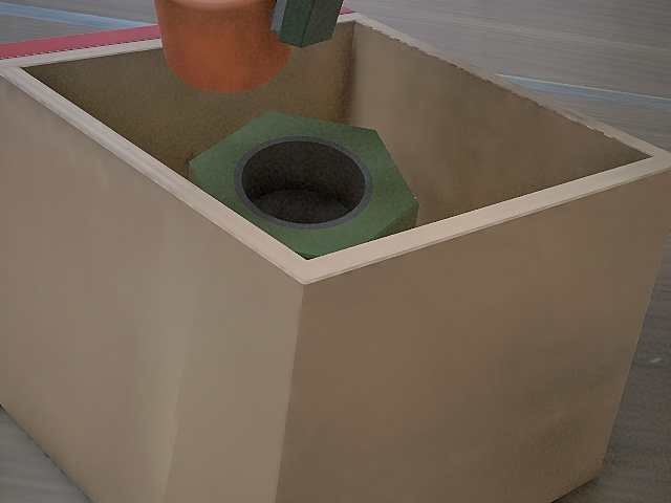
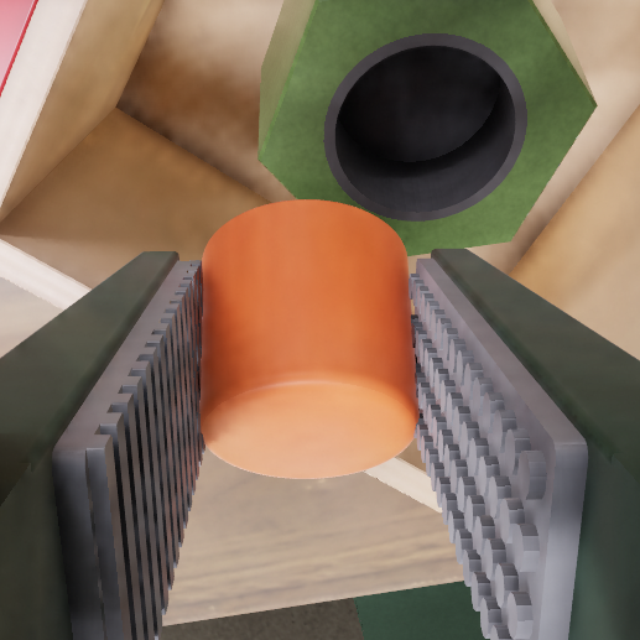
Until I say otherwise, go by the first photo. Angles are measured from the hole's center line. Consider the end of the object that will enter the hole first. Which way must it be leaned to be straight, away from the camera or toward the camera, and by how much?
Toward the camera, 15°
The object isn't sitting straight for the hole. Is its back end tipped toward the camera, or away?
Toward
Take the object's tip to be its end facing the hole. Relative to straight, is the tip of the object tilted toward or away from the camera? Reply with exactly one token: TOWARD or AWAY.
AWAY
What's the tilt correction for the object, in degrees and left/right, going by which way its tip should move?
5° left
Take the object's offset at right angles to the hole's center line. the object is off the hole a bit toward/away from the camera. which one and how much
away, 6.0 mm
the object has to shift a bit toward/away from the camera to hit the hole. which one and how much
toward, 6.0 mm
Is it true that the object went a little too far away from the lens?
Yes
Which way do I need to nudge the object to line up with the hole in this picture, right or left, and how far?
Right, 18.1 mm
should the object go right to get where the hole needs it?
yes
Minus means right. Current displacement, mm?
18.1 mm
